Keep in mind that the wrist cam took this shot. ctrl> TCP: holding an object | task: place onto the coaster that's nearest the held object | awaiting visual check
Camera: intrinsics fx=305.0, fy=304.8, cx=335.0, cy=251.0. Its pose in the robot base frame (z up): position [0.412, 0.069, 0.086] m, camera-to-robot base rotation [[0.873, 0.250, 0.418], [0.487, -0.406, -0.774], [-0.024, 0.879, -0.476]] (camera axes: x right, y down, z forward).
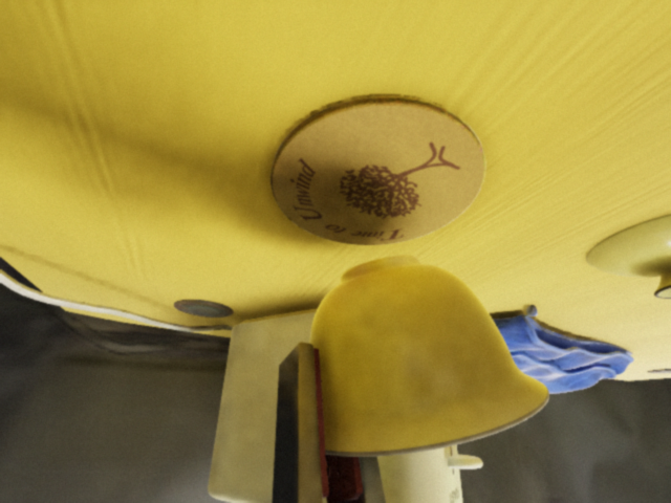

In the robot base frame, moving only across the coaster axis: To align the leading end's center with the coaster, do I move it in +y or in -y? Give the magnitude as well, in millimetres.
+y, 3 mm
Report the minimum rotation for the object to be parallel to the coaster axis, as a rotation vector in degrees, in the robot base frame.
[-4, -18, 0]
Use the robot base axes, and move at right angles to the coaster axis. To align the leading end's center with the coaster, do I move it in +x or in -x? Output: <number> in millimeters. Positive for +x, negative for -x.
-3
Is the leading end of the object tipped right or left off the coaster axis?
left
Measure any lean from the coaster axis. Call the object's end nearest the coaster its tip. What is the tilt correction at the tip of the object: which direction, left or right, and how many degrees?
Right, 11.5°
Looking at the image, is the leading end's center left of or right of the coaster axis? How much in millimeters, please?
0 mm
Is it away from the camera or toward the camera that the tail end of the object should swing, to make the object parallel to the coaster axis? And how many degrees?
toward, 14.1°
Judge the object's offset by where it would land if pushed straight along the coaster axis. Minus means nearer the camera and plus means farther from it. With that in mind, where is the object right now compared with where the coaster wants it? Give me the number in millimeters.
+4 mm
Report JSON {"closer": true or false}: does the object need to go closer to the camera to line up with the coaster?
{"closer": true}
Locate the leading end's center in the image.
(378,267)
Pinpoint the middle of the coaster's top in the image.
(374,195)
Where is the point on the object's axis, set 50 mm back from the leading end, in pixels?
(410,390)
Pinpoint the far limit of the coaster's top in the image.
(376,245)
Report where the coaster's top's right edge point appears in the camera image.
(482,187)
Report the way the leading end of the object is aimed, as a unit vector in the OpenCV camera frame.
[-0.21, -0.94, 0.27]
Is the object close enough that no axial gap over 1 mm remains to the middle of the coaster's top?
no
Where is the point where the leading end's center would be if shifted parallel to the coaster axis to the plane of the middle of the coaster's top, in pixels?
(375,200)
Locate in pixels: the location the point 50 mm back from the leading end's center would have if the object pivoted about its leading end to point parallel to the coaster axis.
(384,394)
